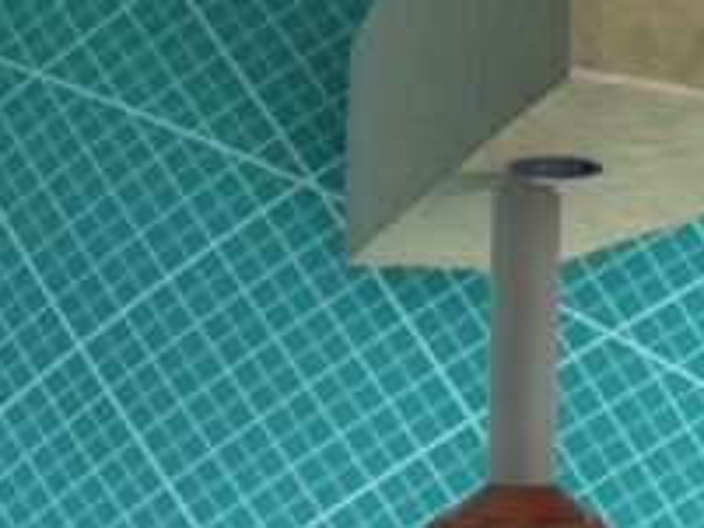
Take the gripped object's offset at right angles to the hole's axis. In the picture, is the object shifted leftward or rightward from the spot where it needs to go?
It's shifted leftward.
